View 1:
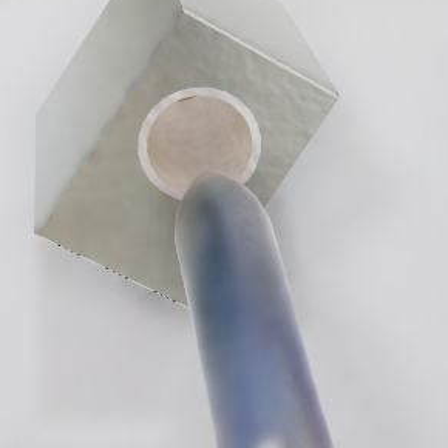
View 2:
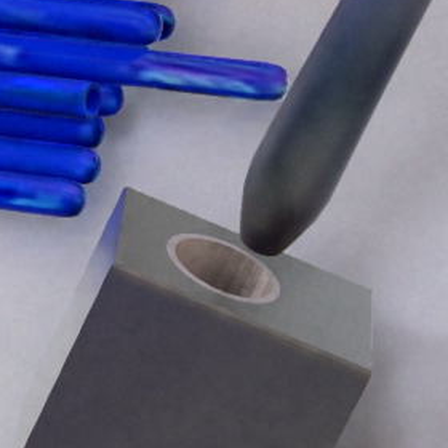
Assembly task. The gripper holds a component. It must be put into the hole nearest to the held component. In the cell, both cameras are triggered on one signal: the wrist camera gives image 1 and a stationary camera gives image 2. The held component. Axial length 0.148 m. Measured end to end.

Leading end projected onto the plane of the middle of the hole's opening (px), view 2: (248, 267)
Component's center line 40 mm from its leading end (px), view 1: (259, 378)
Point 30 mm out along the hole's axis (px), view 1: (236, 266)

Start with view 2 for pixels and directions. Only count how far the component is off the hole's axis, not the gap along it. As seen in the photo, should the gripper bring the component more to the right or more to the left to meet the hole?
It should bring it more to the left.

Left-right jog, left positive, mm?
3.1 mm

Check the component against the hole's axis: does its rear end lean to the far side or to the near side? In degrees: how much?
Near side, 2 degrees

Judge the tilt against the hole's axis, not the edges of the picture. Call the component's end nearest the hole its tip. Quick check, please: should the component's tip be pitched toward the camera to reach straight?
Yes
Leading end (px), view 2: (258, 247)

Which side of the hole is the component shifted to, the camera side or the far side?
The far side, 4.3 mm.

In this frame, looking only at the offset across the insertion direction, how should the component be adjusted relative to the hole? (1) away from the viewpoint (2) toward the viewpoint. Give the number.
2
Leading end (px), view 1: (211, 189)
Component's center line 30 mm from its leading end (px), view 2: (344, 77)
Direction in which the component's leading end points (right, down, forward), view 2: [-0.38, 0.81, 0.45]
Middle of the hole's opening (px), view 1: (200, 145)
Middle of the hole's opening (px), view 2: (223, 267)
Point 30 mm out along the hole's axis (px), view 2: (309, 95)

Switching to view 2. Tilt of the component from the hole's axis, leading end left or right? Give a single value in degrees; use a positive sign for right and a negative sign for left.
0
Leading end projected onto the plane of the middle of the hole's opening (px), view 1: (207, 177)
